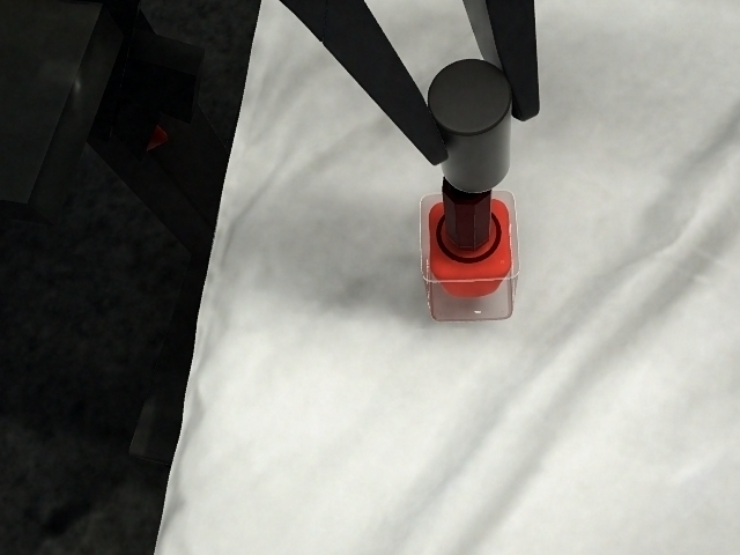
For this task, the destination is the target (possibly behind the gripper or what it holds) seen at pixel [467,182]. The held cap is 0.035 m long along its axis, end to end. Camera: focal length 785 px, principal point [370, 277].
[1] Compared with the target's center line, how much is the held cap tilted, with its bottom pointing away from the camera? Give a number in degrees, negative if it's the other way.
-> +6

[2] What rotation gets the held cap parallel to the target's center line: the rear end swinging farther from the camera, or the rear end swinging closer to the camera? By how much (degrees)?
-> Farther, 6°

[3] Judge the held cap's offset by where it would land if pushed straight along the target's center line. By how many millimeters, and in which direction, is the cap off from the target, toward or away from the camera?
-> 4 mm away from the camera

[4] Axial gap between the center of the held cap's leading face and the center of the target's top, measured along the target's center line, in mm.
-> 4 mm

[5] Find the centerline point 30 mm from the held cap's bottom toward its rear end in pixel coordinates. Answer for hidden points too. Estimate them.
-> [469, 105]

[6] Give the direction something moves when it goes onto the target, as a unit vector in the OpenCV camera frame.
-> [0.13, 0.33, 0.93]

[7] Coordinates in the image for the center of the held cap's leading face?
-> [475, 160]

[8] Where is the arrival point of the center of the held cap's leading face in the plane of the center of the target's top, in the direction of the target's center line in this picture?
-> [475, 167]

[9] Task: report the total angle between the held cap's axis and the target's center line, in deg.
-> 6°
